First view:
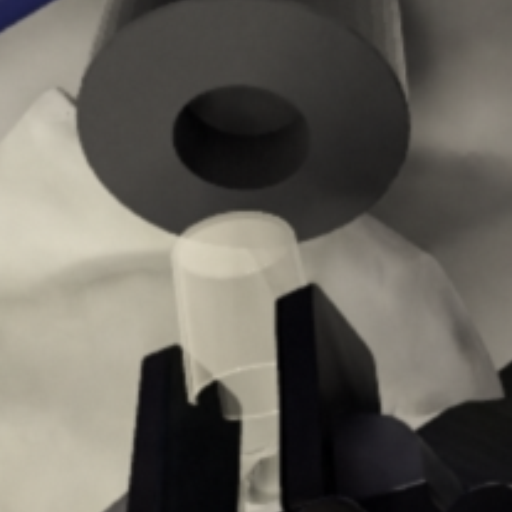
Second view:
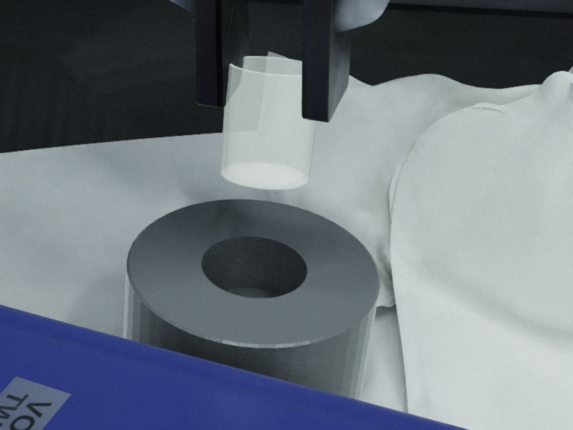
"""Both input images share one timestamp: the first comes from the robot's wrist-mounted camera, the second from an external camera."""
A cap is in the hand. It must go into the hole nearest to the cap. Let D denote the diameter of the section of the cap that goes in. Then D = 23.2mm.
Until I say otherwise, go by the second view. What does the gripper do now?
Swing the cap's rear end 16° nearer to the camera, pivoting on its leading end. Then slide it straight in.
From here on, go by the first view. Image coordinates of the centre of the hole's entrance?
x=241, y=140
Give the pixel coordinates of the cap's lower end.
x=232, y=243
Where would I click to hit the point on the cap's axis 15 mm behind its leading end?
x=245, y=317
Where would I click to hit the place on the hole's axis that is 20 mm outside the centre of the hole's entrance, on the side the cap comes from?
x=235, y=213
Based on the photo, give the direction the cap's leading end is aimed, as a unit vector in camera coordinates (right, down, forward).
[-0.15, -0.85, 0.50]
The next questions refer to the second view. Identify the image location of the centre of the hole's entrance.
x=254, y=266
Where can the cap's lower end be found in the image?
x=264, y=178
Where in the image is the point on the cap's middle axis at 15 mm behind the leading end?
x=269, y=120
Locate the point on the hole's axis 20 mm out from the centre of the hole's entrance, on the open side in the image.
x=261, y=202
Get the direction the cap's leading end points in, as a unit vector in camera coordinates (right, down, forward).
[-0.09, 0.95, 0.29]
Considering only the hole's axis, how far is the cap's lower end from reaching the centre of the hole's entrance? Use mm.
27.2 mm
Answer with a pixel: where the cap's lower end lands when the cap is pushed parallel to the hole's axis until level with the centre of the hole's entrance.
x=255, y=266
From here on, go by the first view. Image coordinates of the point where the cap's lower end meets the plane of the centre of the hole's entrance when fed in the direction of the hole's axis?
x=241, y=141
